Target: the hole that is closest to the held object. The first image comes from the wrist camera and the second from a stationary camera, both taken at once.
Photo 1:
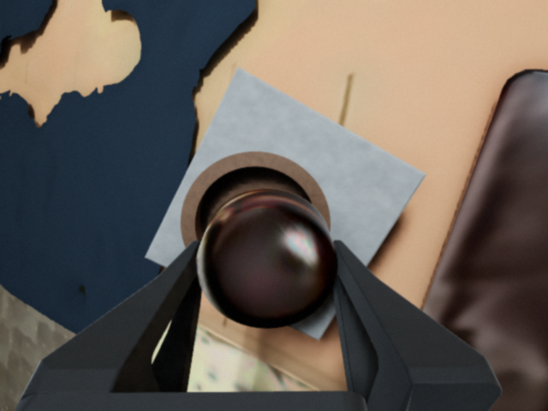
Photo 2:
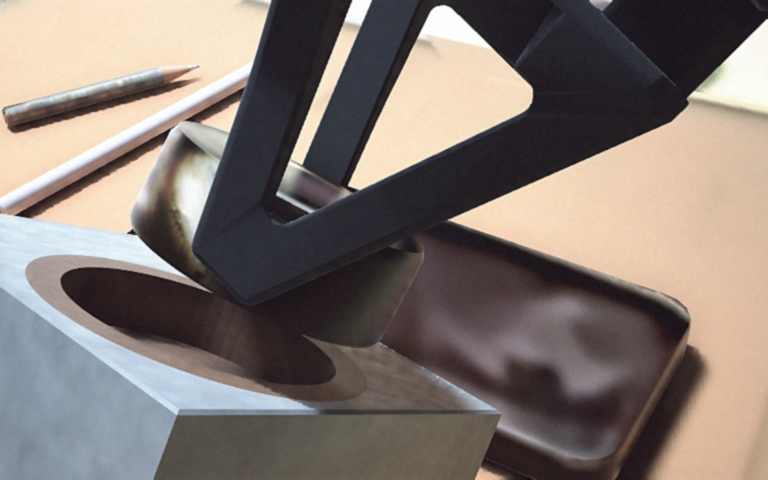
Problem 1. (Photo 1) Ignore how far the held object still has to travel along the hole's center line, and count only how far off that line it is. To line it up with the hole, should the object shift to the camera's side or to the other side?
the camera's side
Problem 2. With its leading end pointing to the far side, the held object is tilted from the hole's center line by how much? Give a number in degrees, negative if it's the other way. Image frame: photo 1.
-7.0
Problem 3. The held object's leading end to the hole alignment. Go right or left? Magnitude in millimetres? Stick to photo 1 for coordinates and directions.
left, 5.7 mm
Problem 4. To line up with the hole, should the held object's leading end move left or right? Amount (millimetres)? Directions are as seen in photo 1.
left, 5.7 mm
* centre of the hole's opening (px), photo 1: [255, 226]
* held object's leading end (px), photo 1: [267, 247]
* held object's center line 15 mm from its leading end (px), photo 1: [267, 265]
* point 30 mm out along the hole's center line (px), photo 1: [252, 251]
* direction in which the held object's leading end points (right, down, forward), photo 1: [-0.01, -0.36, 0.93]
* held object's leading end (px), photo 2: [256, 276]
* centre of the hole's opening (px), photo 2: [201, 322]
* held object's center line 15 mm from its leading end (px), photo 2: [291, 208]
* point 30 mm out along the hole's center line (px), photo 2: [256, 176]
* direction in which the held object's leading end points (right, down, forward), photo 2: [-0.47, 0.87, 0.15]
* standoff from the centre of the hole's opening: 11.3 mm
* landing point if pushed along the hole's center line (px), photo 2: [236, 330]
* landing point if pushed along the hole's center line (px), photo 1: [267, 238]
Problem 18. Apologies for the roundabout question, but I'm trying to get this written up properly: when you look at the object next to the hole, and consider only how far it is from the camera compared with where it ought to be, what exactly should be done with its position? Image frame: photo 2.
Move it closer to the camera
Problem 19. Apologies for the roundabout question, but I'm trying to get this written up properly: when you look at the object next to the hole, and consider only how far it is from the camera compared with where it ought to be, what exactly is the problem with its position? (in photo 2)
It's too far from the camera
